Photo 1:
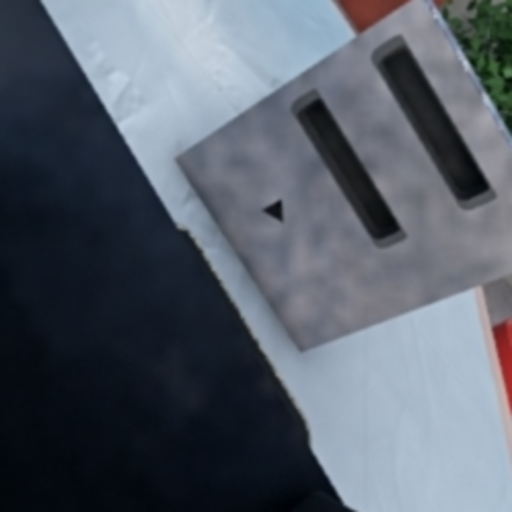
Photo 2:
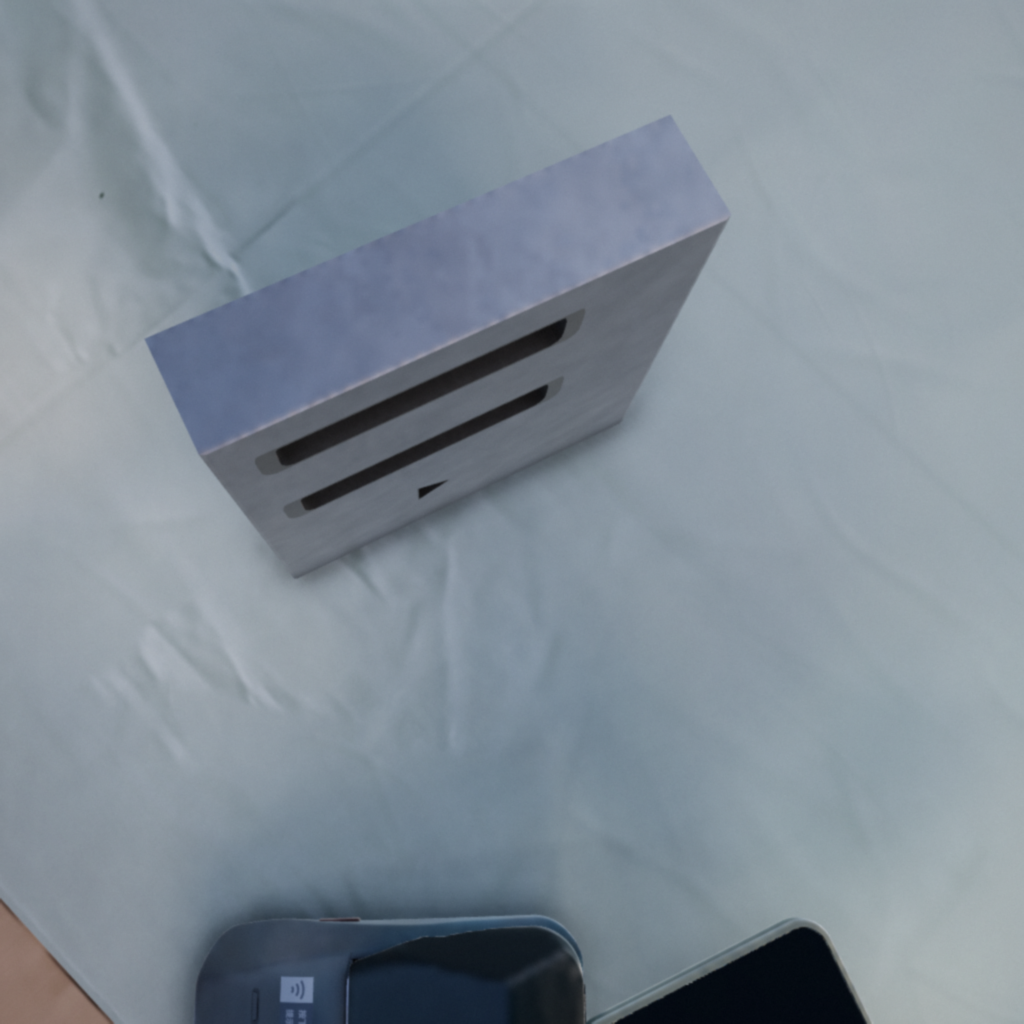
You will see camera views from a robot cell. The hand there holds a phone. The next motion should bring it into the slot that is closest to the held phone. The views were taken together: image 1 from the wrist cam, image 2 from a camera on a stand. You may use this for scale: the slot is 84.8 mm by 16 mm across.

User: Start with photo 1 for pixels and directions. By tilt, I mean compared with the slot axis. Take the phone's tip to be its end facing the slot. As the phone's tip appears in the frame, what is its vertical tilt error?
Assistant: Tip tilted down

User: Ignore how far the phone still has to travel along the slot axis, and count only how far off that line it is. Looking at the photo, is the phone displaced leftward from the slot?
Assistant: Yes
